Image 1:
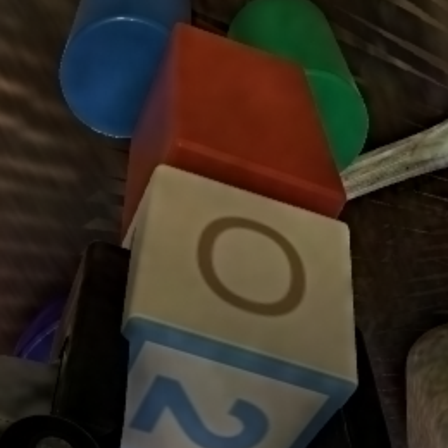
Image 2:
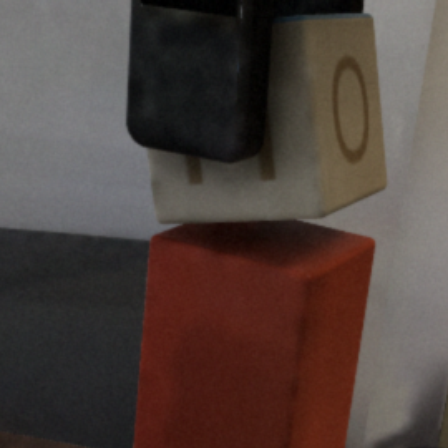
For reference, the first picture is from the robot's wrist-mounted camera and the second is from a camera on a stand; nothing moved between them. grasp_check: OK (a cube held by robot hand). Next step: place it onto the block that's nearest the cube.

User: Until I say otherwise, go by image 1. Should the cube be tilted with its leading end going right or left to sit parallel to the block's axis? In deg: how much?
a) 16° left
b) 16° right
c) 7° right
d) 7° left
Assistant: d

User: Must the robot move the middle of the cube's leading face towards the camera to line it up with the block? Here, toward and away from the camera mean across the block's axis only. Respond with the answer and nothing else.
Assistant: No

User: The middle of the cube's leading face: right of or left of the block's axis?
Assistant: Left

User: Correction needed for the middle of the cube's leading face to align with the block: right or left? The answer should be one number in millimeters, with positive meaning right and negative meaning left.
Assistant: 2

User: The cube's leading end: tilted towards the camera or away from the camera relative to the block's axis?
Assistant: Towards

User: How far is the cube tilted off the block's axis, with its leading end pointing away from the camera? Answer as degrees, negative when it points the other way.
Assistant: -13
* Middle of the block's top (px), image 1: [228, 244]
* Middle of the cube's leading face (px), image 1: [219, 255]
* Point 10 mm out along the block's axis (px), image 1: [231, 278]
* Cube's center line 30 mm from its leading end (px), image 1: [205, 416]
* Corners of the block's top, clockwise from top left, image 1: [175, 137], [351, 197], [276, 339], [113, 287]
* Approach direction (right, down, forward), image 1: [0.04, -0.46, 0.89]
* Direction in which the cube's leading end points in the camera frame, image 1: [0.13, -0.65, 0.75]
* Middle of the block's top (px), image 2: [267, 235]
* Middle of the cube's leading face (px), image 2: [276, 207]
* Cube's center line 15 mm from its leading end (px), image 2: [266, 118]
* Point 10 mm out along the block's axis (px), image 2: [274, 178]
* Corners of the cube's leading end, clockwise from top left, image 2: [153, 226], [237, 196], [390, 189], [324, 219]
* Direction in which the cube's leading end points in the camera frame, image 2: [0.10, 0.97, 0.22]
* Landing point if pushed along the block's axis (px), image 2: [273, 233]
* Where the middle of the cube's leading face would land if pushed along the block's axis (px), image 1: [218, 240]
